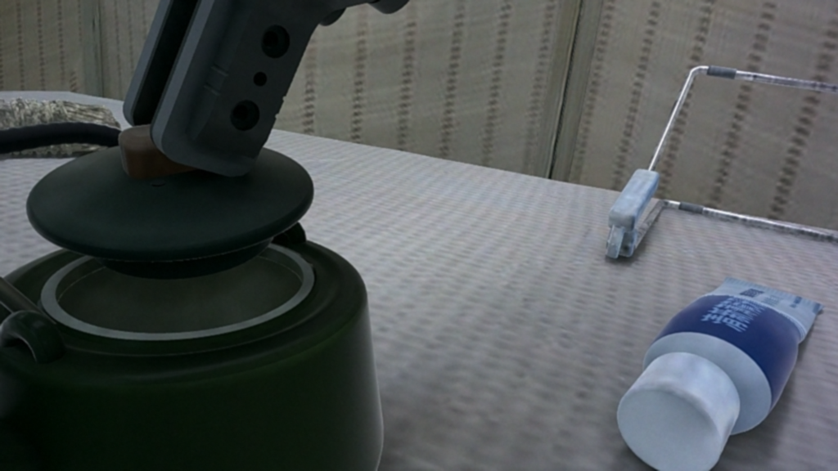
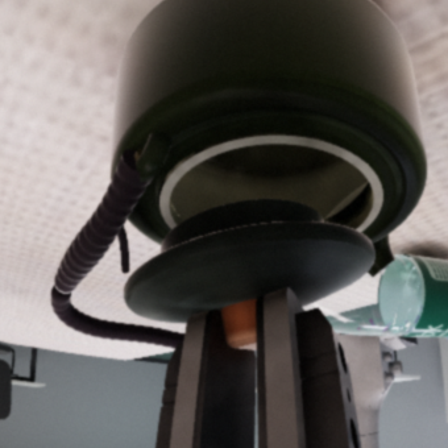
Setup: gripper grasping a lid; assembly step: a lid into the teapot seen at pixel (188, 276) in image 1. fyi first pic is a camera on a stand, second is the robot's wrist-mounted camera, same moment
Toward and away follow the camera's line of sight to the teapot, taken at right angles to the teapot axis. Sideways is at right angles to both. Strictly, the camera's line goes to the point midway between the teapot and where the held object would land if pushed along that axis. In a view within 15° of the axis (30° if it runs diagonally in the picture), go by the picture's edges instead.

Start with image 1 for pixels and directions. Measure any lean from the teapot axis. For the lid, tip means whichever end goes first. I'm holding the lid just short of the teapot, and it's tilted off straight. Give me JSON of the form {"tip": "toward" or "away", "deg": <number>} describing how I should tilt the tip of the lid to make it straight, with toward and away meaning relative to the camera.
{"tip": "toward", "deg": 9}

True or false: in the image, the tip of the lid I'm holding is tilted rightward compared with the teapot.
True

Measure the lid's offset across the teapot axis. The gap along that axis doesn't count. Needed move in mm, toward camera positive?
7.7 mm

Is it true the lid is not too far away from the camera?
No

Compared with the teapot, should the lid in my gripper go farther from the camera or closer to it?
It should go closer to the camera.
